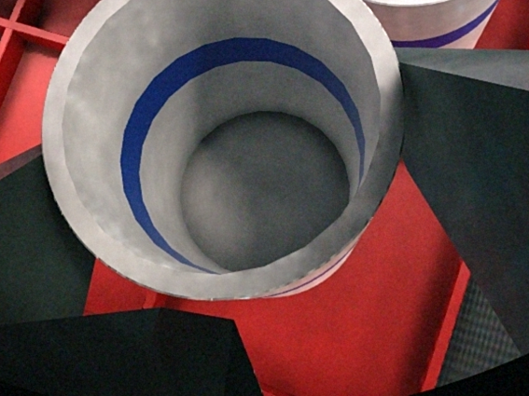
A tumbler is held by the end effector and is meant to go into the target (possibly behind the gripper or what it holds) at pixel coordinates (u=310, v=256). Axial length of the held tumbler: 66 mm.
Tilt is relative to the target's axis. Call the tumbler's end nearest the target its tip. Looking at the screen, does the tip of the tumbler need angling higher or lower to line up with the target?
Higher
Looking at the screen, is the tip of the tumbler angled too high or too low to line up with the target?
Too low
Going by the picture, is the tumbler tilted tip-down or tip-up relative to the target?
tip-down
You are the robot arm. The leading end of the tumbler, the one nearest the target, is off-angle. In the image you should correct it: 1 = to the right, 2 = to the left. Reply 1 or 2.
1
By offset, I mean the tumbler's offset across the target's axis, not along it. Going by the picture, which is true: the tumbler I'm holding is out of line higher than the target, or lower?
higher
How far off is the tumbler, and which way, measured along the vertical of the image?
10.5 mm toward the top
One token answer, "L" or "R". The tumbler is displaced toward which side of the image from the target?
L
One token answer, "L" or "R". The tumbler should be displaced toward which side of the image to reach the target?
R
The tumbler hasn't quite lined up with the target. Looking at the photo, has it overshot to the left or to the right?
It has overshot to the left.
